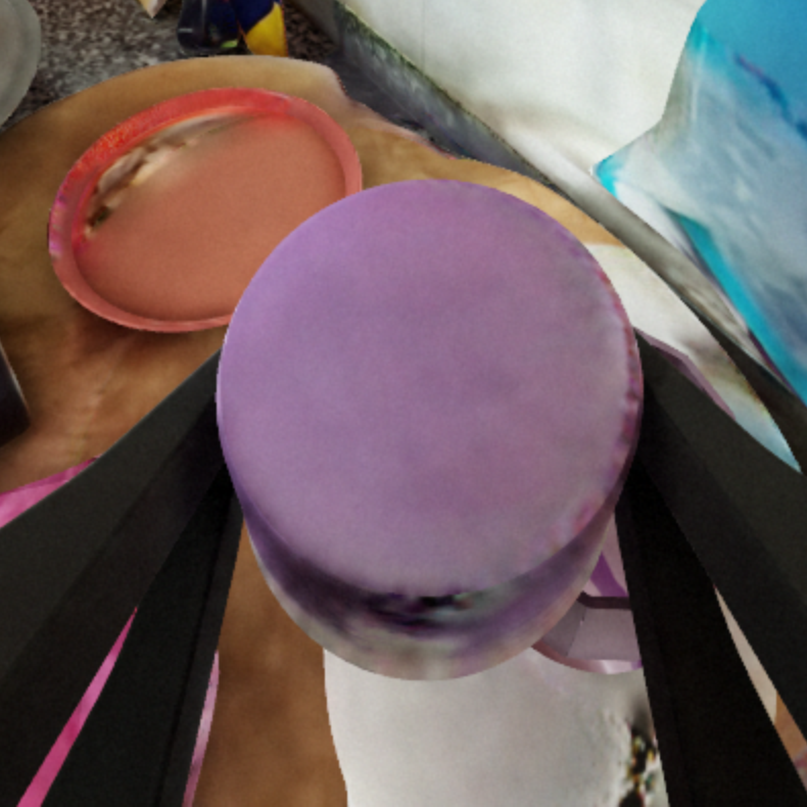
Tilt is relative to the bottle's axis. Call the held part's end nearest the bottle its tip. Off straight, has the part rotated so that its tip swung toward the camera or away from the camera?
Away from the camera
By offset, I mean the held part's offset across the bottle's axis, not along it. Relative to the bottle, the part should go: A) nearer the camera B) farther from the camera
B
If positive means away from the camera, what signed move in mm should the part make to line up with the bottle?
+14 mm
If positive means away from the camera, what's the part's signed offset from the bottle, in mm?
-14 mm
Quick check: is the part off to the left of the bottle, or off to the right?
It's off to the left.
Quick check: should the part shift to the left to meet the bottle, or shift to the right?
It should shift to the right.
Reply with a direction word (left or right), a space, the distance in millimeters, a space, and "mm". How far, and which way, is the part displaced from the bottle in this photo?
left 25 mm
